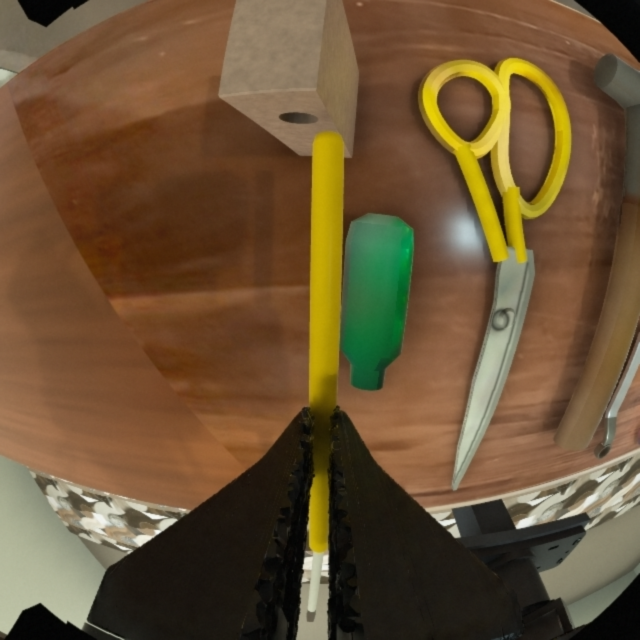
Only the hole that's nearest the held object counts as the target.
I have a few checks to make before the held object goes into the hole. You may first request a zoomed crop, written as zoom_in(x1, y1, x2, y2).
zoom_in(230, 60, 420, 250)
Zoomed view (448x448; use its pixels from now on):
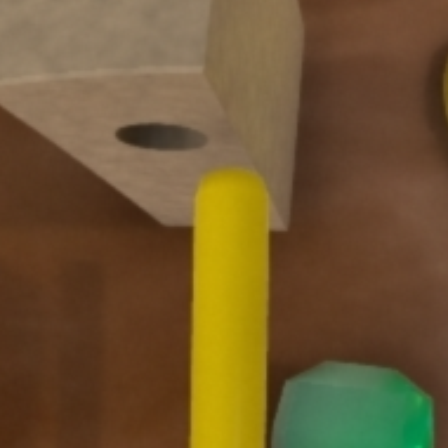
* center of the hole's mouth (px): (161, 137)
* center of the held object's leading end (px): (232, 173)
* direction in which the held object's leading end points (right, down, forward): [0.03, -0.97, -0.24]
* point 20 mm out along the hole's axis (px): (147, 296)
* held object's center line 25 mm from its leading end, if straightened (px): (213, 392)
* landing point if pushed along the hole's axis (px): (236, 125)
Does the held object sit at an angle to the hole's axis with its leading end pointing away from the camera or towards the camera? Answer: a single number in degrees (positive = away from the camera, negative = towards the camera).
4
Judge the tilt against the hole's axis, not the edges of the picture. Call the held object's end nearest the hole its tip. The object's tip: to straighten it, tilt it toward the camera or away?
Toward, by 4°.
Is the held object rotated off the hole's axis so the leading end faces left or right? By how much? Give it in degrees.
left, 3°
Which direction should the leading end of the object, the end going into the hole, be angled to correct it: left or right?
right
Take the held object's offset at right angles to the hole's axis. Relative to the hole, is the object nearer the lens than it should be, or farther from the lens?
Nearer
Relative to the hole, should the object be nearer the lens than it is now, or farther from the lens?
Farther
